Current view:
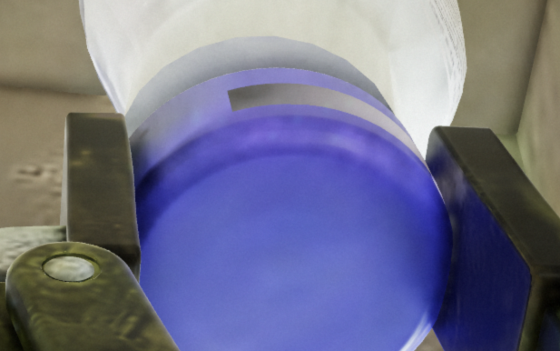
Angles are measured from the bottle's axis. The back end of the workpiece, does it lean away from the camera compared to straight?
No
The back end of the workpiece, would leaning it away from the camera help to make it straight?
Yes
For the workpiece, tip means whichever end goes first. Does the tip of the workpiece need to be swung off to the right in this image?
Yes.
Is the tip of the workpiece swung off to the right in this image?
No.
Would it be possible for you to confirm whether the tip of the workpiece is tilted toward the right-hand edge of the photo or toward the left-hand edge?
It is tilted toward the left-hand edge.
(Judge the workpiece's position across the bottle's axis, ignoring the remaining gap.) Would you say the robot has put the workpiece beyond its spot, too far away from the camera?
Yes
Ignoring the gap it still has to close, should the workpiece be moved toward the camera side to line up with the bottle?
Yes
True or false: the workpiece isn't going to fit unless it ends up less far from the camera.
True
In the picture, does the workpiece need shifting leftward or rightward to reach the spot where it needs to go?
It needs shifting leftward.
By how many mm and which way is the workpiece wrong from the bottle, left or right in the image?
0.8 mm right
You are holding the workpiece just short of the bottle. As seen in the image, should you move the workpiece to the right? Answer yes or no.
No
